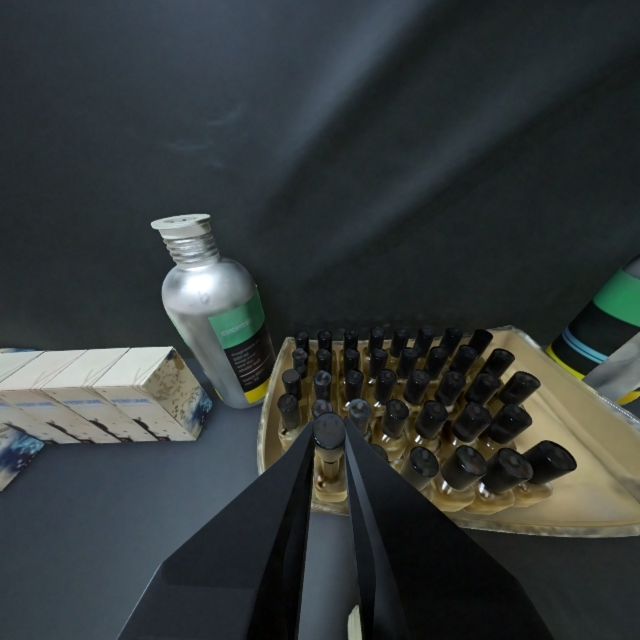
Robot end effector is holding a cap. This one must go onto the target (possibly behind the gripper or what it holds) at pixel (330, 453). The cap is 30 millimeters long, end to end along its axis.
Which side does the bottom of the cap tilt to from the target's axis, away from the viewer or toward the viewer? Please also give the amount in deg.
away, 8.3°

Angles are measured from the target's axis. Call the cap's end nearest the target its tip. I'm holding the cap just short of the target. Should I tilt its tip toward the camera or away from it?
Toward the camera.

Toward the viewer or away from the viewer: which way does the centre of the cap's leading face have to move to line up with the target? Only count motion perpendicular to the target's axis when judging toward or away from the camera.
away

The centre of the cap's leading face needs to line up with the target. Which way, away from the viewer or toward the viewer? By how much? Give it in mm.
away, 2.6 mm
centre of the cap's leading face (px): [329, 445]
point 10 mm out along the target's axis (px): [329, 446]
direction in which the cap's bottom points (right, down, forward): [0.05, 0.70, 0.71]
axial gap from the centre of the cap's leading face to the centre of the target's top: 18.9 mm
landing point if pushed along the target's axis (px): [330, 458]
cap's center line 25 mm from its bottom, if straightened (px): [329, 423]
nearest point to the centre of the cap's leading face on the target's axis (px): [329, 440]
